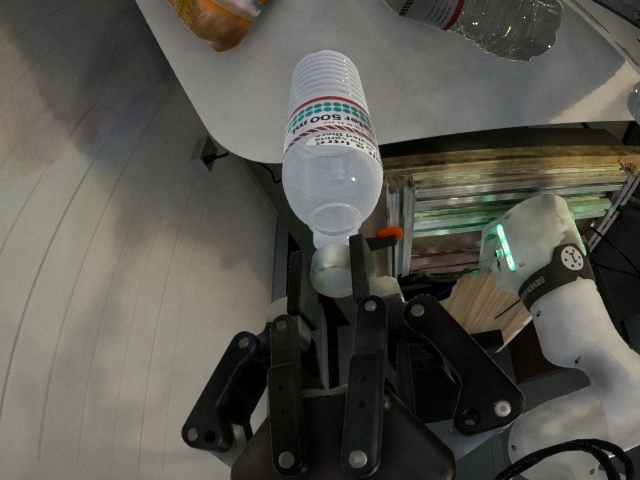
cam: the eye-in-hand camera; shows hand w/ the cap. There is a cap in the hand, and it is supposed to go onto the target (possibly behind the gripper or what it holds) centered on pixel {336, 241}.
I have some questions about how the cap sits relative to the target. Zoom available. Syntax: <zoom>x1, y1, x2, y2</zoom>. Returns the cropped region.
<zoom>270, 210, 380, 320</zoom>
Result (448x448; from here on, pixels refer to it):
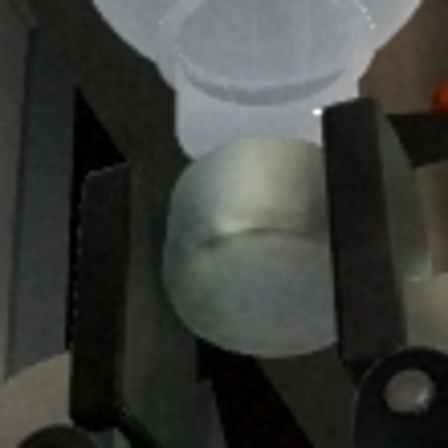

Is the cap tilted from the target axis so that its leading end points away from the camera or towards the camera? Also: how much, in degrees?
Away, 13°

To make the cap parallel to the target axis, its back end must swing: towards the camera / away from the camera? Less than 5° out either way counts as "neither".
Away

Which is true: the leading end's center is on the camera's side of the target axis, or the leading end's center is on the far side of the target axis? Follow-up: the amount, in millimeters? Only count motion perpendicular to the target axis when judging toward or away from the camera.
Far side, 5.7 mm

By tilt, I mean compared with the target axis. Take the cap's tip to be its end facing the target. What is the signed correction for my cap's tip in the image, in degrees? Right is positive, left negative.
-4°

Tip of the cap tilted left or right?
Right

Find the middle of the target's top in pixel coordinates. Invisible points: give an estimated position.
[269, 129]

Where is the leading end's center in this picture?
[274, 213]

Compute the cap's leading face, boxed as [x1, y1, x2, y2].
[170, 136, 378, 282]

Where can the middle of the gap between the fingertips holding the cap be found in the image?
[255, 175]

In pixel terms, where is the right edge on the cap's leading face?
[379, 212]

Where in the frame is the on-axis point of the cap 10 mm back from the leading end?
[272, 271]

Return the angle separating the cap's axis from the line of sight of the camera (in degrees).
46°

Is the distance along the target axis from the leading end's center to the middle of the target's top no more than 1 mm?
No

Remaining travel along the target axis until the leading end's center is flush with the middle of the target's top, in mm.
9.3 mm

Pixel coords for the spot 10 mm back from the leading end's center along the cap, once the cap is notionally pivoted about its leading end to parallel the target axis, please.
[278, 281]

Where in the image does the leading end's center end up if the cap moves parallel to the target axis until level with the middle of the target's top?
[270, 154]

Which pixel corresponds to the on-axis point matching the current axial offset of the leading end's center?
[272, 190]
